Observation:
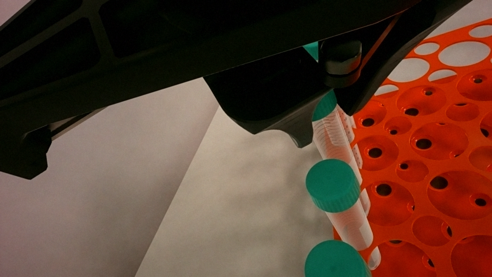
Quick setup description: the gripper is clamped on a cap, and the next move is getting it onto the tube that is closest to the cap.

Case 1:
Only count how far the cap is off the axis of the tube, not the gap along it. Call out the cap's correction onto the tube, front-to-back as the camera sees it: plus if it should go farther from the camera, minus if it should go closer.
+5 mm
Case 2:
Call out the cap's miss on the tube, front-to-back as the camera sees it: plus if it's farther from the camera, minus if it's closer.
-5 mm
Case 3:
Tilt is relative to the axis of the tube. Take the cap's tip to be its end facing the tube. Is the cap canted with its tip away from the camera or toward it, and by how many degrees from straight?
Tip toward the camera, 5°
